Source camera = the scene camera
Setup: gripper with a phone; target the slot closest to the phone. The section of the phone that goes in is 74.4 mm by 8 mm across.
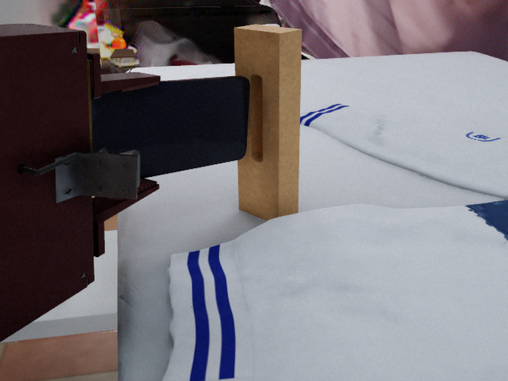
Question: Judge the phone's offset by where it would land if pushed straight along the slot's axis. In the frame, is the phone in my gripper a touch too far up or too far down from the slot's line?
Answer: up
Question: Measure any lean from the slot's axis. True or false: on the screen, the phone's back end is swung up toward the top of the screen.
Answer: True
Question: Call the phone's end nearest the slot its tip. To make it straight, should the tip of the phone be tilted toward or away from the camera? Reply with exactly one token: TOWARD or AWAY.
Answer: AWAY
